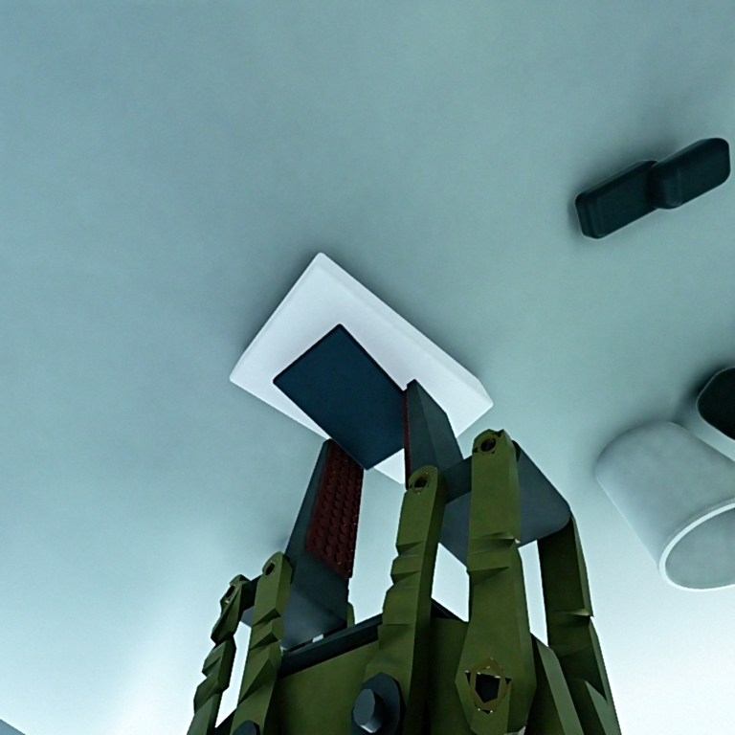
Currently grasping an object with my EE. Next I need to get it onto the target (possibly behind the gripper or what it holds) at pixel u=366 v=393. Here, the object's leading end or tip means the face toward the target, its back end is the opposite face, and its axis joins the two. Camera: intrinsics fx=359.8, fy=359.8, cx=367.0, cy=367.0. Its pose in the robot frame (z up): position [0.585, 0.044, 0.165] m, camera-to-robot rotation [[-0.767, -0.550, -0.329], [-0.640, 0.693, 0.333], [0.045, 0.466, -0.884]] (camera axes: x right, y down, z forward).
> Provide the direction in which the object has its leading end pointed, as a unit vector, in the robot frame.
[-0.11, -0.06, -0.99]
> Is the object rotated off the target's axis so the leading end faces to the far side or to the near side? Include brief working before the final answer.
Leading end at (355, 400)
10 mm back along its center line: (352, 413)
If it were straight, that would be at (355, 413)
The difference has a component of 0.6 px to the near side
At about 1.98 px/mm, that's 0.6 / 1.98 = 0.3 mm
Its back end leans asin(0.3 / 10) = 2° that way, so its leading end points to the far side
Answer: Far side
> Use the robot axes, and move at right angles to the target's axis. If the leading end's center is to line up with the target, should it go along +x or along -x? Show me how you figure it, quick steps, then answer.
Move right ≈ 5.1 mm, along [-0.74, -0.67, 0.00]
Move to the far side ≈ 0.6 mm, along [-0.67, 0.74, 0.00]
x: 5.1 × -0.74 + 0.6 × -0.67 = -4.2 mm
Answer: -x
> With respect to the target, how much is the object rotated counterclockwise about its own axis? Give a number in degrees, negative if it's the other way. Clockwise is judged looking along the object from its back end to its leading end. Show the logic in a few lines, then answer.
Across its leading end, its midline runs from (305, 350) to (399, 445)
Matched to the target, that would run from (298, 357) to (407, 439)
So it's rolled about 9° clockwise
Answer: -9
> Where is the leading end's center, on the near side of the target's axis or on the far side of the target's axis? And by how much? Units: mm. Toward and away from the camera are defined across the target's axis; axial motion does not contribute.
Near side, 0.6 mm
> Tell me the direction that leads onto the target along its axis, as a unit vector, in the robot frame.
[0.00, 0.00, -1.00]
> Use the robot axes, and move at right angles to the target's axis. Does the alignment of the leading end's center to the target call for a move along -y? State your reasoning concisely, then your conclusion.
Move right ≈ 5.1 mm, along [-0.74, -0.67, 0.00]
Move to the far side ≈ 0.6 mm, along [-0.67, 0.74, 0.00]
y: 5.1 × -0.67 + 0.6 × 0.74 = -3.0 mm
Answer: Yes
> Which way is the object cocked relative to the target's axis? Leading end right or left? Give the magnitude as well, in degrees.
Right, 7°
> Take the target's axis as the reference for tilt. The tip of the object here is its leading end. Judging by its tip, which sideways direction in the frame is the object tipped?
Right
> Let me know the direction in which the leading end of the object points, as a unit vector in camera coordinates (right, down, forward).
[0.08, -0.44, 0.89]
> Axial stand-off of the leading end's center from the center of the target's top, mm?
6.6 mm
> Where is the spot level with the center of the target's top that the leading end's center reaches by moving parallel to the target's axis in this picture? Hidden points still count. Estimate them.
(355, 392)
